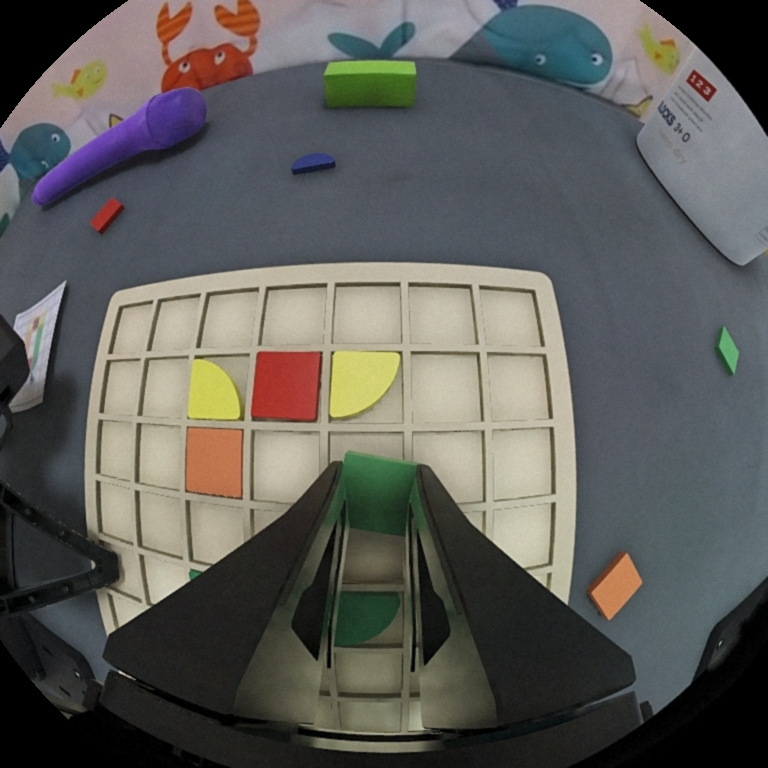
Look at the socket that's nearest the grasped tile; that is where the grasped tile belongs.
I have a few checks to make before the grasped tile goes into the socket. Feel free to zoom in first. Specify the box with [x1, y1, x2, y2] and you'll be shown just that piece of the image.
[270, 380, 490, 600]
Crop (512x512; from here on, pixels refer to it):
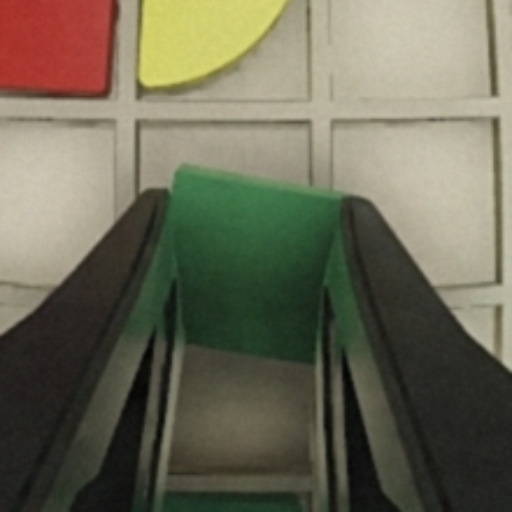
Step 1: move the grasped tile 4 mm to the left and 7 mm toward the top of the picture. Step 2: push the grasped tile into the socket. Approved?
Not yet. Swing the grasped tile's back end 12 degrees toward the top of the picture, pivoting on its leading end. Turn it 11 degrees anticlockwise, as seen from its back end. Then make that move, and guide it straight in.
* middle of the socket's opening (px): (223, 208)
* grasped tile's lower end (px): (251, 262)
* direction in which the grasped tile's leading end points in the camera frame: [0.00, 0.02, 1.00]
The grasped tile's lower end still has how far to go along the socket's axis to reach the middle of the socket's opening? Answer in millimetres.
Unclear from nearly end-on: about 0 to 8 mm. A look from the side would settle it.
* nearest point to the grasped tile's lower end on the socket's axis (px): (221, 210)
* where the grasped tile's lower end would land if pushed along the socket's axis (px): (251, 257)
